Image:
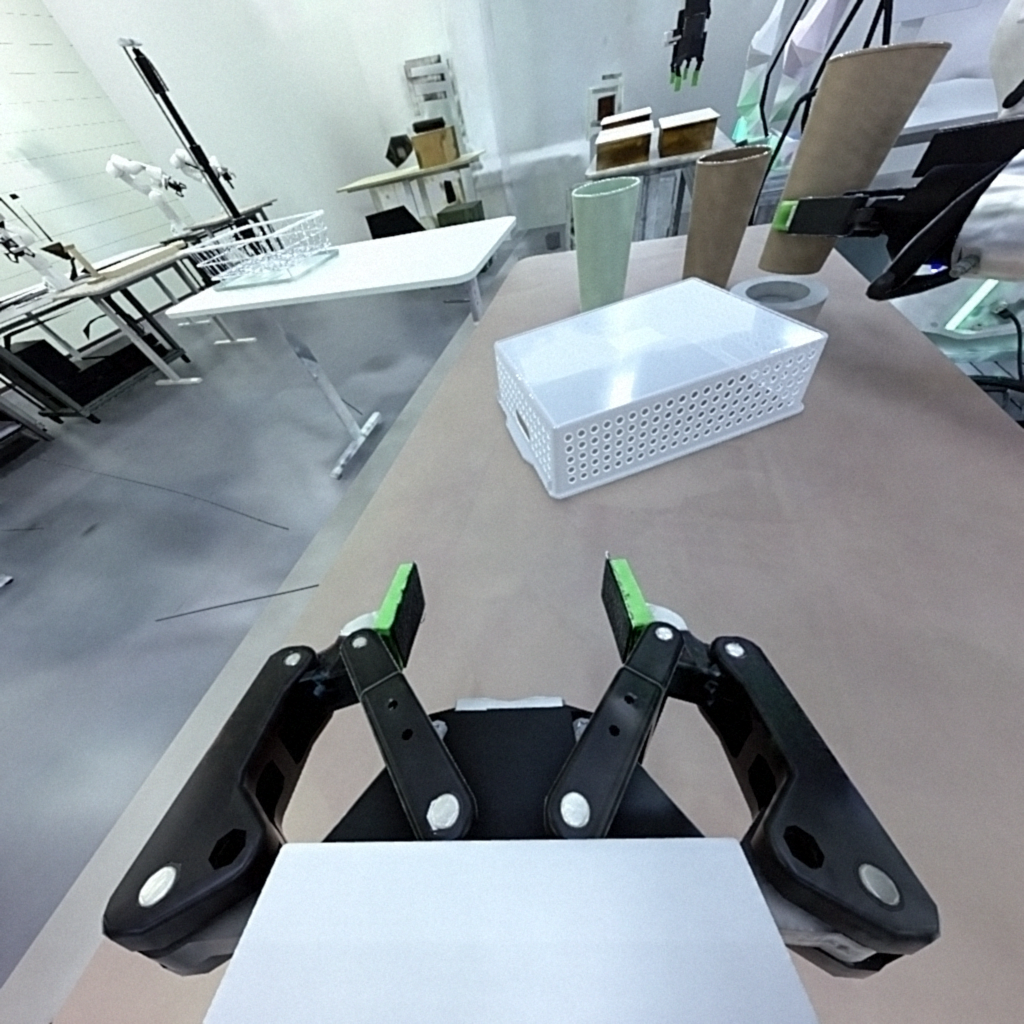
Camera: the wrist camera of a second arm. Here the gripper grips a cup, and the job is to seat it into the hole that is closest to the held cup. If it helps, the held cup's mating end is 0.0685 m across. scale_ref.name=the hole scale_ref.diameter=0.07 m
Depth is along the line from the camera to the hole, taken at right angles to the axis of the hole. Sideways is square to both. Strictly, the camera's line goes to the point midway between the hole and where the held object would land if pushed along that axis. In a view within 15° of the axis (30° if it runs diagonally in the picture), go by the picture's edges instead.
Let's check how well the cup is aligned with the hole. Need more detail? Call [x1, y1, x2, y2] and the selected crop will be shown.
[570, 0, 1000, 430]
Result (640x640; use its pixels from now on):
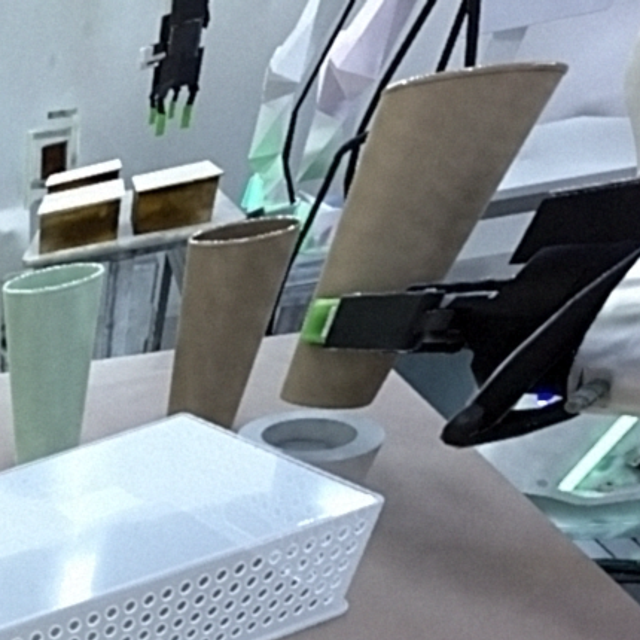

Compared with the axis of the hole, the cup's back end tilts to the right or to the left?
right

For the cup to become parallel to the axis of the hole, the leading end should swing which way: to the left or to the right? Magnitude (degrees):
right, 4 deg

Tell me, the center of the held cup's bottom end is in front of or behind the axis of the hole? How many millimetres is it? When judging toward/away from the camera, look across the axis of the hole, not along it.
Can't tell exactly from this view: probably between 7 mm in front and 6 mm behind. I'd look again from closer, or from another side.

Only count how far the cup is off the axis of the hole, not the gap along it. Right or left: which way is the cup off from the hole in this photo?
It's off to the right.

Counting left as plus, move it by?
2 mm

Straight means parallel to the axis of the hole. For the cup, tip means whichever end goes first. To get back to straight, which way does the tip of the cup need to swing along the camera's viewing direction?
Away from the camera

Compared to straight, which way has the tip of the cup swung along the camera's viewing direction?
Toward the camera

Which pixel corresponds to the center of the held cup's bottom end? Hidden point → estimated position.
(323, 401)

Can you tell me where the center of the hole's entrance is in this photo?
(307, 433)

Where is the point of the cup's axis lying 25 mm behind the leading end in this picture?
(340, 363)

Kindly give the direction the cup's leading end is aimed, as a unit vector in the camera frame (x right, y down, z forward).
[0.03, 0.70, 0.71]

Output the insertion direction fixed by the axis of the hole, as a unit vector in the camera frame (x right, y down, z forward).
[0.17, 0.62, 0.76]

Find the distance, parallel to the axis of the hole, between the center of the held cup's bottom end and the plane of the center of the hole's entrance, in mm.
23 mm

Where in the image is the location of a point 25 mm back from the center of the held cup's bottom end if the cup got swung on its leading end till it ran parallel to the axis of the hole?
(337, 364)

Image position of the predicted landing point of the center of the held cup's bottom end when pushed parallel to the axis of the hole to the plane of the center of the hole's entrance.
(311, 432)

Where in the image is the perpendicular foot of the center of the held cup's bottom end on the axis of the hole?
(320, 402)
